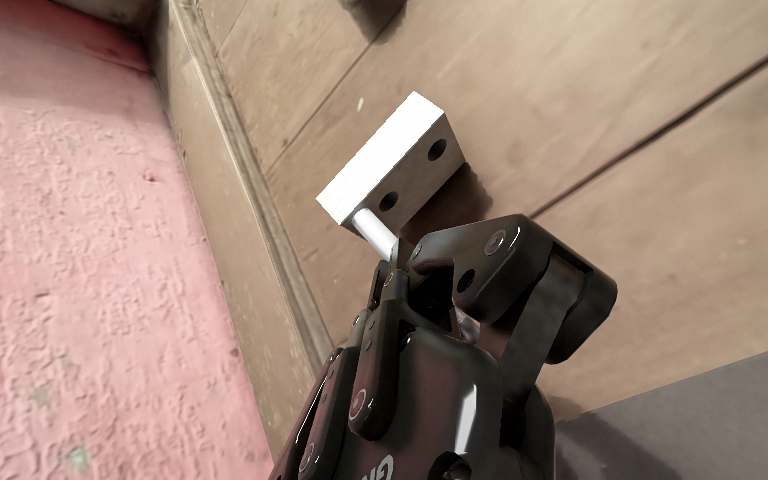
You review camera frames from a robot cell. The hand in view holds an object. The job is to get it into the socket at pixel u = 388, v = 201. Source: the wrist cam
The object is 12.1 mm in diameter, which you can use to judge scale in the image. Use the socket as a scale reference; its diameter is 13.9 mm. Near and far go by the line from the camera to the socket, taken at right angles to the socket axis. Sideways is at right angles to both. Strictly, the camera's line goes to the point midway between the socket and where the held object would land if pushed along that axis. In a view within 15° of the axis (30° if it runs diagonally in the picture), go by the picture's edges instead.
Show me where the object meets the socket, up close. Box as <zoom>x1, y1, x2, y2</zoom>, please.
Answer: <zoom>260, 160, 410, 310</zoom>
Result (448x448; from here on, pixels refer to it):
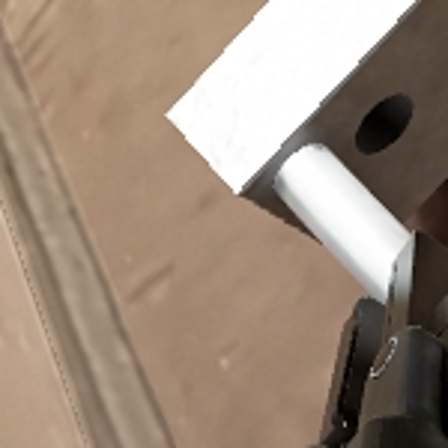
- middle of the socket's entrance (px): (384, 124)
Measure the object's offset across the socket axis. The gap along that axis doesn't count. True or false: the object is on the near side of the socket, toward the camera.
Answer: True
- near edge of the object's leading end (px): (287, 158)
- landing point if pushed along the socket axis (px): (298, 167)
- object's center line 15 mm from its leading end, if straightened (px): (350, 221)
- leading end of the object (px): (300, 169)
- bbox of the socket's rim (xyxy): [355, 93, 413, 154]
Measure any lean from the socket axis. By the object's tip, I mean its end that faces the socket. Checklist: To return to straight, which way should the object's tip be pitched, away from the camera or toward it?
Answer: The tip should be pitched 6° away from the camera.
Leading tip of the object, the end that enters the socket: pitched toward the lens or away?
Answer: Toward the lens
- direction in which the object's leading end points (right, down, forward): [-0.64, -0.67, 0.38]
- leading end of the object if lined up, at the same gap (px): (386, 126)
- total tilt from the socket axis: 6°
